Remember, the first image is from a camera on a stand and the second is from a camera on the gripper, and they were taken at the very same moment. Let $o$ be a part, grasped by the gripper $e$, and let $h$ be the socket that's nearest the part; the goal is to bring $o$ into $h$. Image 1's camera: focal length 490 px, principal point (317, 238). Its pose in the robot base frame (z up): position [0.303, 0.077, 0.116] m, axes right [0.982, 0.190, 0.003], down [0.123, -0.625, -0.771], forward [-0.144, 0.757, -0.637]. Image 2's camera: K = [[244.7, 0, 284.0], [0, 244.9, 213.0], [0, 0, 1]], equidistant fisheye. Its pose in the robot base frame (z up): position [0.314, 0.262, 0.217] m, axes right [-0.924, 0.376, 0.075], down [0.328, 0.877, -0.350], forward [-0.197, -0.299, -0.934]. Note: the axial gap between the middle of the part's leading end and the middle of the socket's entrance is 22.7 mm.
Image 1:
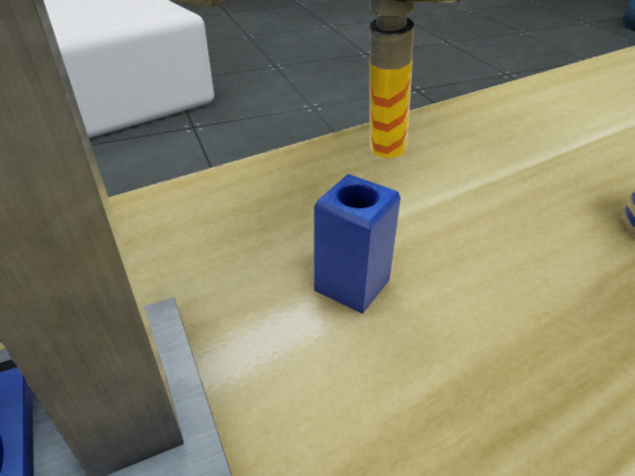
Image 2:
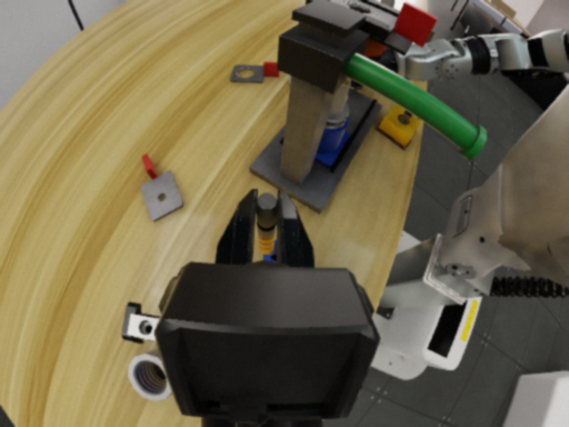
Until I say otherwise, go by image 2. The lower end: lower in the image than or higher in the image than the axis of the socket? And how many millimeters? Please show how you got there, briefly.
Lower end at (266, 247), socket at (277, 252)
Gap along the axis ≈ 22.7 mm
Pushed straight in, it lands at (266, 253)
Its miss has a component of 0.5 px down in the image
Scale that way ≈ 1.15 px/mm
Offset = 0.5 / 1.15 = 0.4 mm
Answer: Lower, 0.4 mm

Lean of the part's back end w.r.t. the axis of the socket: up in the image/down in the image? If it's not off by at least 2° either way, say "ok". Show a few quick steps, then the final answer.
Lower end at (266, 247)
50 mm back along its center line: (266, 215)
If it were straight, that would be at (266, 228)
The difference has a component of 13.0 px up in the image
At about 1.66 px/mm, that's 13.0 / 1.66 = 7.8 mm
Its back end leans asin(7.8 / 50) = 9° that way, so its lower end points down in the image
Answer: Up

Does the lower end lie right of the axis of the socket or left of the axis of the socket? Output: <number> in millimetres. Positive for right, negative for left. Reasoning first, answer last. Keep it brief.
Lower end at (266, 247), socket at (277, 252)
Gap along the axis ≈ 22.7 mm
Pushed straight in, it lands at (266, 253)
Its miss has a component of 11.5 px left
Scale that way ≈ 1.18 px/mm
Offset = 11.5 / 1.18 = 9.7 mm
Answer: -9.7
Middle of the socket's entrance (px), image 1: (358, 195)
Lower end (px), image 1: (388, 147)
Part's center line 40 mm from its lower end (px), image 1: (391, 28)
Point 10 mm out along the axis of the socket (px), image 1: (359, 172)
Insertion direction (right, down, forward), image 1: [0.00, 0.77, 0.64]
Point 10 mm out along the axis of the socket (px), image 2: (278, 250)
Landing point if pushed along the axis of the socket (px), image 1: (382, 203)
